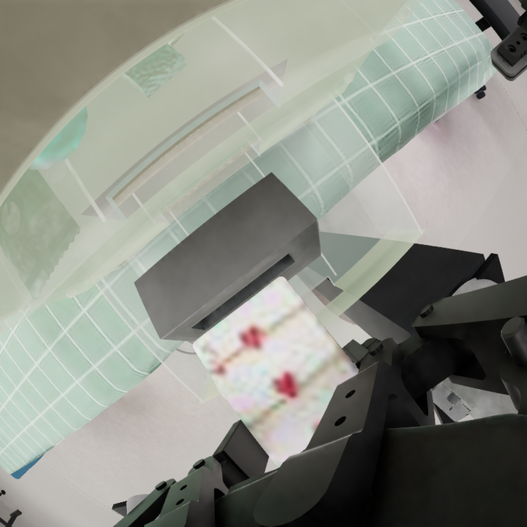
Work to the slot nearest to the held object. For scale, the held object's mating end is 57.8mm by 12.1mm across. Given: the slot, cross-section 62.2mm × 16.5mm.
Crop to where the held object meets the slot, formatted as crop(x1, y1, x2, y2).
crop(100, 150, 420, 470)
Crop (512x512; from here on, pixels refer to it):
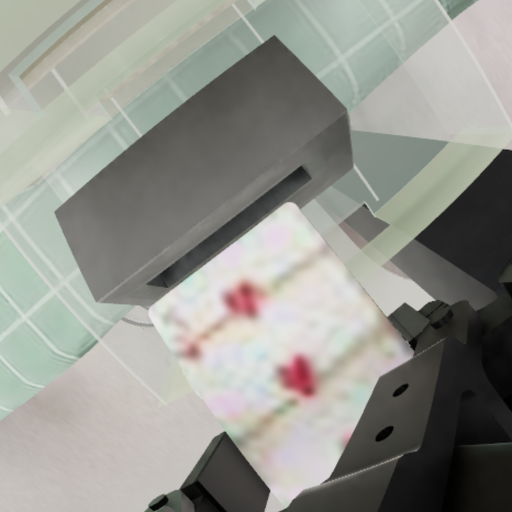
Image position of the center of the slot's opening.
(230, 230)
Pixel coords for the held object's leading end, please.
(220, 258)
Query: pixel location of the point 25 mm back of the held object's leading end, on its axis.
(266, 324)
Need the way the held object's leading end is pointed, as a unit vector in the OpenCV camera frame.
[-0.58, -0.73, 0.36]
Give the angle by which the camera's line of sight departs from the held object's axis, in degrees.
73.8
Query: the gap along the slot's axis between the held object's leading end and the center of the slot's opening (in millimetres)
6
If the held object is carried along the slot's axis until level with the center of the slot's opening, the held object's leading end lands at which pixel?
(210, 244)
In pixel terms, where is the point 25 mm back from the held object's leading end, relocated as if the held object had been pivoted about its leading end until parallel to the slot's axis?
(265, 324)
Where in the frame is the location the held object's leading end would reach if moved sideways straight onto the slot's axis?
(240, 245)
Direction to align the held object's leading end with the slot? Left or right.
right
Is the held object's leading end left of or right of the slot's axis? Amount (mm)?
8 mm left
